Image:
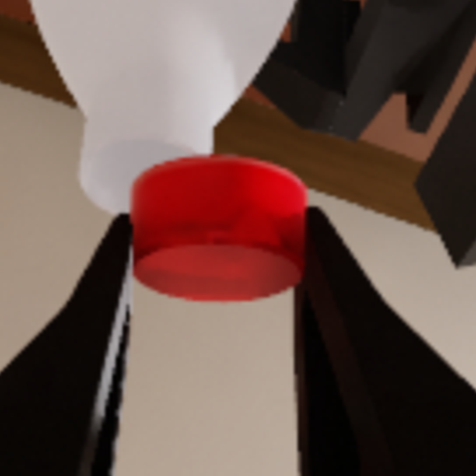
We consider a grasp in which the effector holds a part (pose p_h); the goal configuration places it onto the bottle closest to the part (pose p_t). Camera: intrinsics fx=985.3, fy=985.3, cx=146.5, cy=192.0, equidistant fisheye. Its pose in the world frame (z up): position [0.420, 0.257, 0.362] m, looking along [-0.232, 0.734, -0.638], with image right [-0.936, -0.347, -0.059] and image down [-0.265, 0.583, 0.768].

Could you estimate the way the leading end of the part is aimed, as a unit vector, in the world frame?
[0.09, -0.24, -0.97]
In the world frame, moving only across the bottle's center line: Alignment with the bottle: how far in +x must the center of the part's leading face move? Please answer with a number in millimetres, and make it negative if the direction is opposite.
10.8
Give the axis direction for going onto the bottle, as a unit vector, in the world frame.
[0.00, 0.00, -1.00]
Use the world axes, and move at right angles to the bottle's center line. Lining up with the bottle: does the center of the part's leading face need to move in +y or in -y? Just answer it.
+y
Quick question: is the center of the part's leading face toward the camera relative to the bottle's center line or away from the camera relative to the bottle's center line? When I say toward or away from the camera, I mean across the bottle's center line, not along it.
Toward
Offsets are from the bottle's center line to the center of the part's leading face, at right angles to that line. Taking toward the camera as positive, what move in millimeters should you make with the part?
-5.6 mm
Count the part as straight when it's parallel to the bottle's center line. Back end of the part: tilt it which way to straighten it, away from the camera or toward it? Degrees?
Toward the camera, 15.0°
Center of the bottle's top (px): (144, 179)
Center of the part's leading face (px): (218, 193)
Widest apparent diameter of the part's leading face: 176 px
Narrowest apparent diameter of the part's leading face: 74 px
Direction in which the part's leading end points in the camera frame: [0.05, -0.91, 0.42]
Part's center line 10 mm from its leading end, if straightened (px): (218, 238)
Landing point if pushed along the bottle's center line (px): (219, 163)
